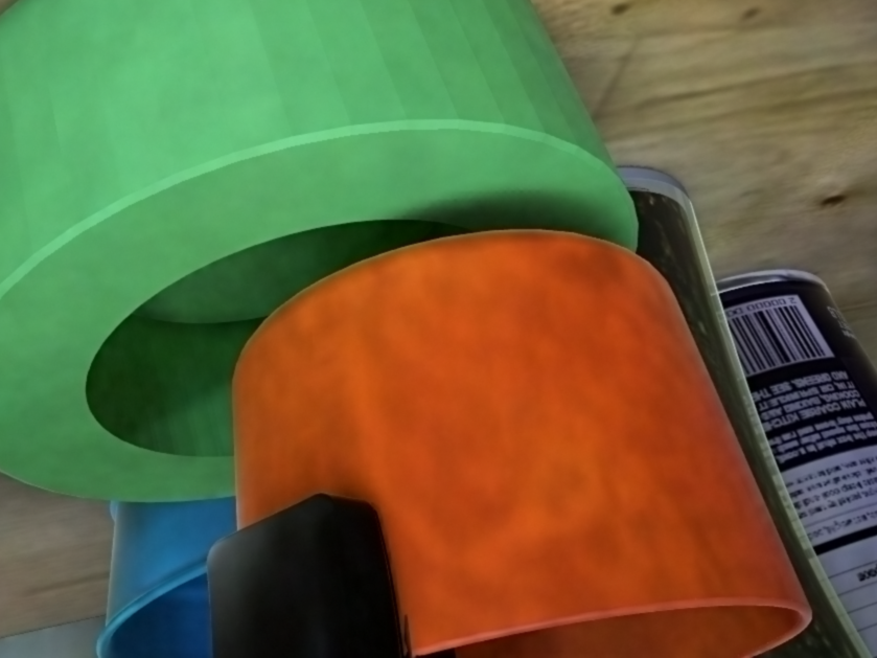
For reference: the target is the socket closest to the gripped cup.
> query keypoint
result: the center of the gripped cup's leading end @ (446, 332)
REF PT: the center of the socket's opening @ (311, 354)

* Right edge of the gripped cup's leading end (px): (650, 287)
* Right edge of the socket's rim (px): (522, 283)
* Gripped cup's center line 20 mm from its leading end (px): (475, 457)
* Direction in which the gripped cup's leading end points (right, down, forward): [-0.16, -0.86, 0.49]
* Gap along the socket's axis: 7.2 mm
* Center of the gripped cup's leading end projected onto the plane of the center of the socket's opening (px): (431, 292)
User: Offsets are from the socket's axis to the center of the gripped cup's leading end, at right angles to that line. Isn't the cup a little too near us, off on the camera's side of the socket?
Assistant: Yes
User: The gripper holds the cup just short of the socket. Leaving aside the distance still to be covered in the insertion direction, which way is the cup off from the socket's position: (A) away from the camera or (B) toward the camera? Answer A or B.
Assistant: B
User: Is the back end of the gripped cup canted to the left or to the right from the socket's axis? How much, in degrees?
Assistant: Left, 6.9°
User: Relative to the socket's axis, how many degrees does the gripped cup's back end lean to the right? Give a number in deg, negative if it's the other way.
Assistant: -6.9
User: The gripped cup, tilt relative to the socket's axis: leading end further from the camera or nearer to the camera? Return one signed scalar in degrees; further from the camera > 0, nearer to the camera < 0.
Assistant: -1.1
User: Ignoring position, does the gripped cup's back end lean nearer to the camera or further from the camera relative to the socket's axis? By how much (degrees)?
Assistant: Further, 1.1°
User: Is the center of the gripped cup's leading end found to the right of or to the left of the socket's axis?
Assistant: Right
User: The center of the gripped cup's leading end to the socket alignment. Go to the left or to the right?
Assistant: Left
